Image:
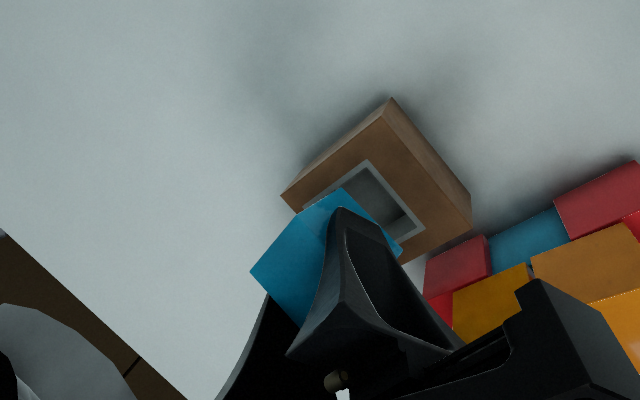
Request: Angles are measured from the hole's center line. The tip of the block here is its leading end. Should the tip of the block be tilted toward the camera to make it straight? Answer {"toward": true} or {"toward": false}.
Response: {"toward": true}
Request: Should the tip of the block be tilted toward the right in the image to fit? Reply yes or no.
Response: no
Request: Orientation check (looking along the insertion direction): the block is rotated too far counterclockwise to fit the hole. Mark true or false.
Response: True
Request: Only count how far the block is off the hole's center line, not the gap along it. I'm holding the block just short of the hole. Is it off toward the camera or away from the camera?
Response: It's off away from the camera.
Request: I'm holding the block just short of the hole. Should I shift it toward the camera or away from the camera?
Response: I should shift it toward the camera.
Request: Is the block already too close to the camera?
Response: No
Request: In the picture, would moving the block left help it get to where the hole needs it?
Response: No
